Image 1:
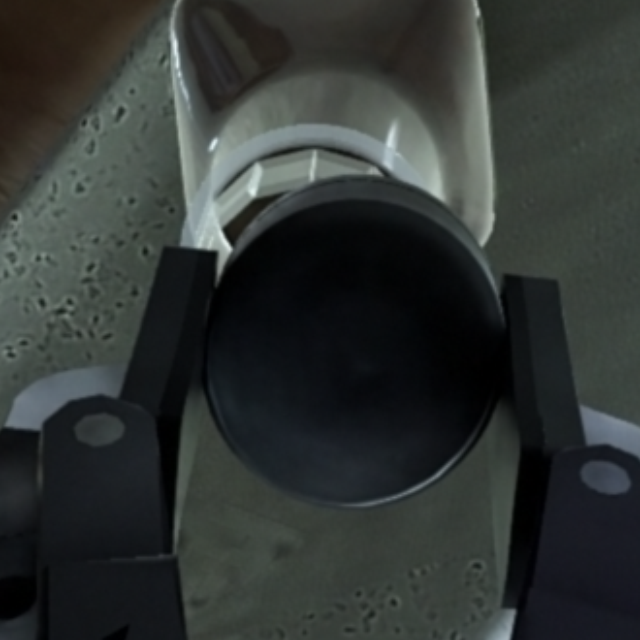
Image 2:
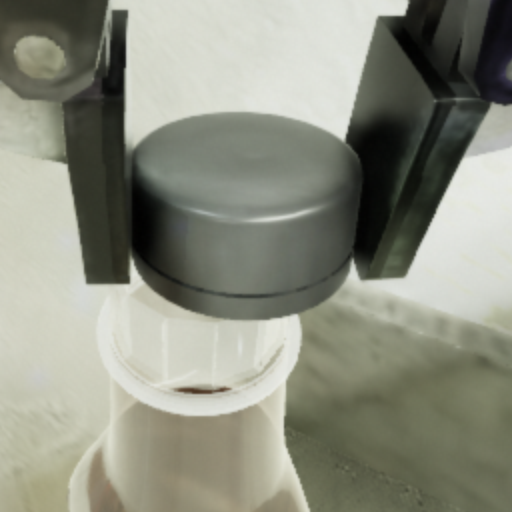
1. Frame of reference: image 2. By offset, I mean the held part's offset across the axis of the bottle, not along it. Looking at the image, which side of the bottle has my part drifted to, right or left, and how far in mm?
Right, 6.8 mm
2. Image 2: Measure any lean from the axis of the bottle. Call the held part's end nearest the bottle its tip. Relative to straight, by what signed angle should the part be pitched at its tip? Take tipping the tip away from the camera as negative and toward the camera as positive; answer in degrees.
-5.4°
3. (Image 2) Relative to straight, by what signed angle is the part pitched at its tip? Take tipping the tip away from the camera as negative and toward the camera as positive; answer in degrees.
+5.4°
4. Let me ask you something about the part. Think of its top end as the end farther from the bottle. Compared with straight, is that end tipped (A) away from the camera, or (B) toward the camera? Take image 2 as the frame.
A
